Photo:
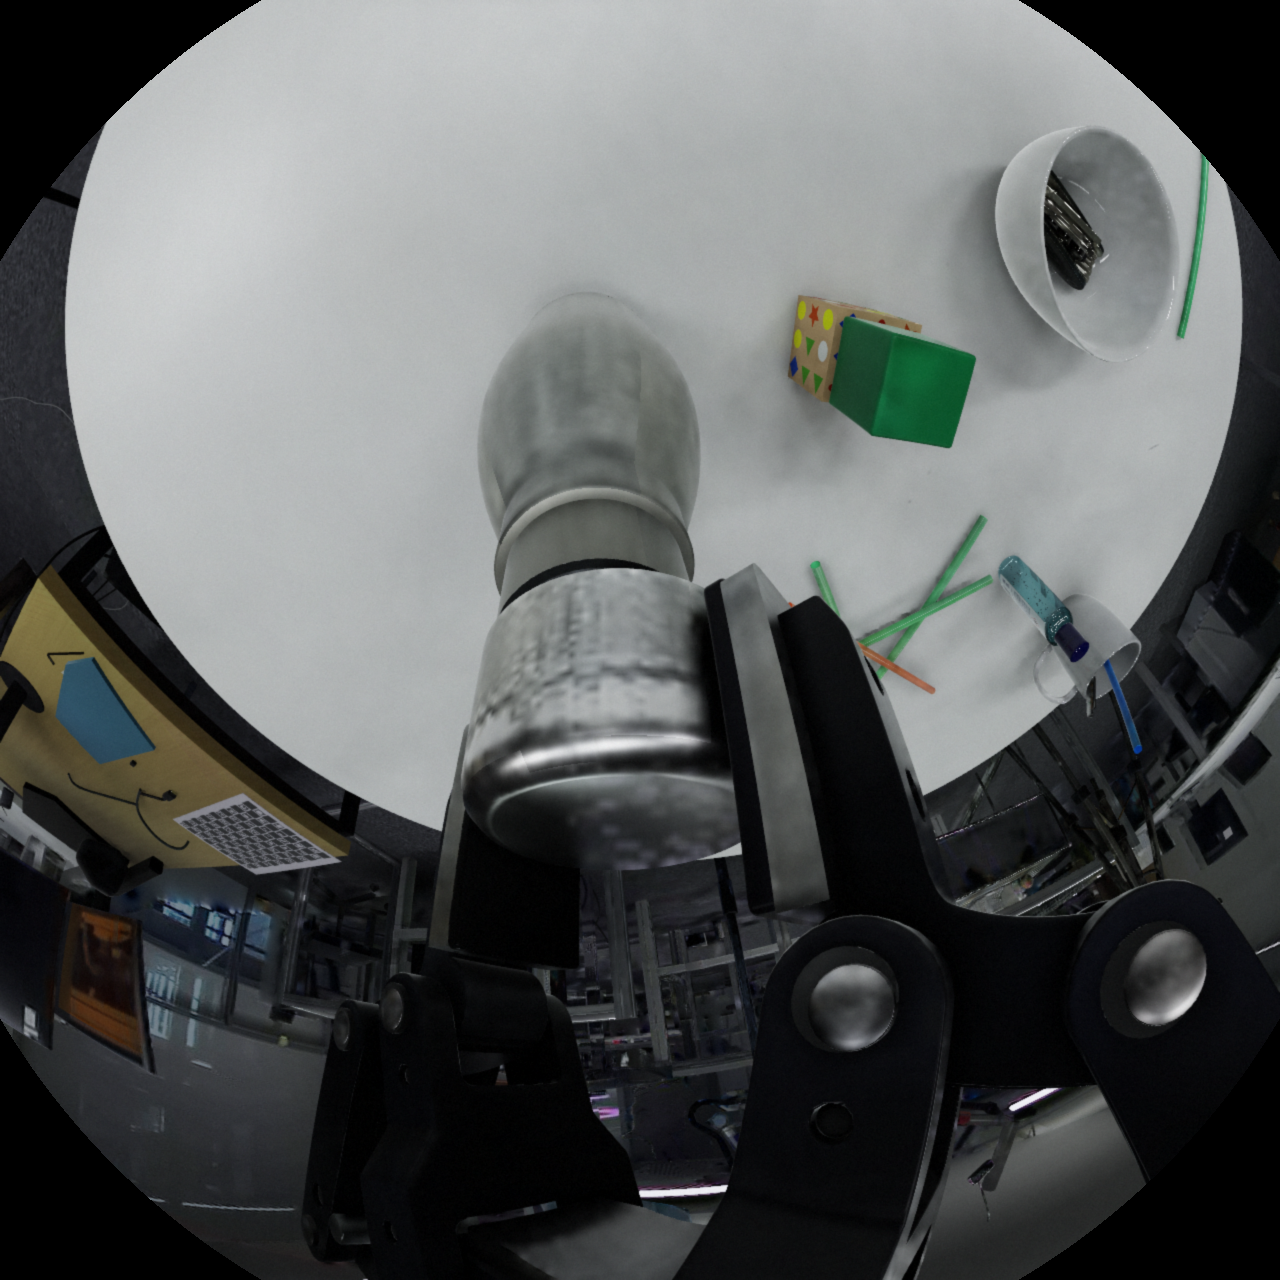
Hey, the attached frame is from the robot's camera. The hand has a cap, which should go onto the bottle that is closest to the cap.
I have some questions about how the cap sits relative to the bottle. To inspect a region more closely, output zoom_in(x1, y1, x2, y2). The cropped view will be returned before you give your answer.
zoom_in(430, 510, 830, 910)
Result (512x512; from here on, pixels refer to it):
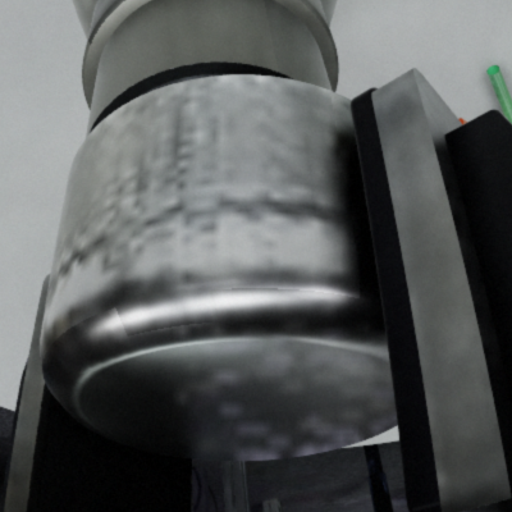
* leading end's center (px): (239, 197)
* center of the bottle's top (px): (216, 174)
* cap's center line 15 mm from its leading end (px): (242, 310)
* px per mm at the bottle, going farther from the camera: 6.1
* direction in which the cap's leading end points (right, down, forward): [-0.04, -0.74, 0.67]
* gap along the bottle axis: 3.7 mm
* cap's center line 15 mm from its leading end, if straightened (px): (250, 302)
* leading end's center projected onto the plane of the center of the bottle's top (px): (237, 175)
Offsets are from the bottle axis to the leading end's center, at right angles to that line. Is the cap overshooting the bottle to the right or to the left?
right
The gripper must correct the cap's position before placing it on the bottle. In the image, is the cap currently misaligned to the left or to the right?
To the right
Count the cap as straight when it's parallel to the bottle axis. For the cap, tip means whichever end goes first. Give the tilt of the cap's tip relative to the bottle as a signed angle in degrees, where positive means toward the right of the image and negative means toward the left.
+3°
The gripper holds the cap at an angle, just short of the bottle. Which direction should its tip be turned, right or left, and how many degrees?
Left, 3 degrees
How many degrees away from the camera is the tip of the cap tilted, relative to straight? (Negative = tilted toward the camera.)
-5°
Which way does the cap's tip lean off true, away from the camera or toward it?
Toward
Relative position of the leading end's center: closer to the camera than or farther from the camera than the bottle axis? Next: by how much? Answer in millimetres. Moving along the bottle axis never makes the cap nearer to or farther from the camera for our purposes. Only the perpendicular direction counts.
0.3 mm farther
